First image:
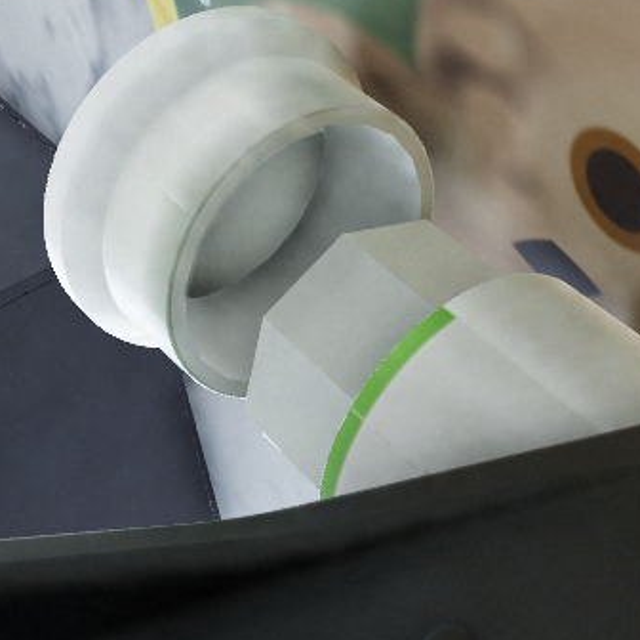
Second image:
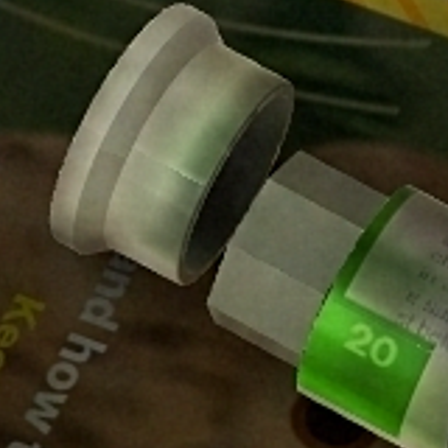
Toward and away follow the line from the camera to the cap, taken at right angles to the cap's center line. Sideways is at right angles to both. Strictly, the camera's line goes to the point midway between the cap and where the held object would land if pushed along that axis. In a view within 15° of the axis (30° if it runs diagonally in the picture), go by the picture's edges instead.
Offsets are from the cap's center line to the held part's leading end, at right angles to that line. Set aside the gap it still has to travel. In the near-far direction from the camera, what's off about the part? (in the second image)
It's too near the camera.
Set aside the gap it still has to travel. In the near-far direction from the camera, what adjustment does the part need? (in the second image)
Move it farther from the camera.
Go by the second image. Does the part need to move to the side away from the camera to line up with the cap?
Yes
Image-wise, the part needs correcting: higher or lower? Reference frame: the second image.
Higher
